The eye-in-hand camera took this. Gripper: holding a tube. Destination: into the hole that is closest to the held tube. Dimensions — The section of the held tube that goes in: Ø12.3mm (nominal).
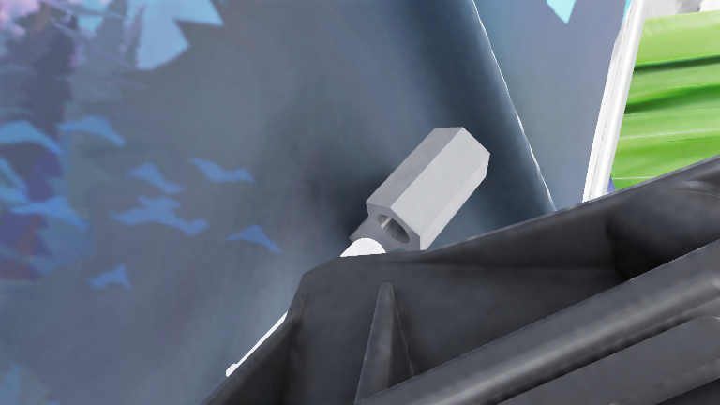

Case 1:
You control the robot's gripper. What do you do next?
Tilt the tube's tail end 15 degrees farther from the camera, pivoting on its leading end. Move the tube 1.1 mm farther from the camera. Then push it straight in.
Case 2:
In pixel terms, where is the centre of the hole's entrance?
(393, 228)
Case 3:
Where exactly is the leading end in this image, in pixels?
(377, 246)
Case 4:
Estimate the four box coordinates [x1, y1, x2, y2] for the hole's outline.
[377, 214, 409, 243]
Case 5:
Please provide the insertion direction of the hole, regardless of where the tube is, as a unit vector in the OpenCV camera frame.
[0.65, -0.68, 0.35]
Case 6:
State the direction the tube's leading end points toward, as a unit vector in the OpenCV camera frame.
[0.59, -0.57, 0.58]
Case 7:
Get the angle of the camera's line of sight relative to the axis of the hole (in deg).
69 degrees
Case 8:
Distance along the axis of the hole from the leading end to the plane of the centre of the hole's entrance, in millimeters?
8.5 mm
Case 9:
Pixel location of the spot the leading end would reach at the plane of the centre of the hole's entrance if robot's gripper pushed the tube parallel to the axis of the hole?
(393, 227)
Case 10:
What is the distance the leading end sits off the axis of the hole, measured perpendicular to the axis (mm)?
1.1 mm
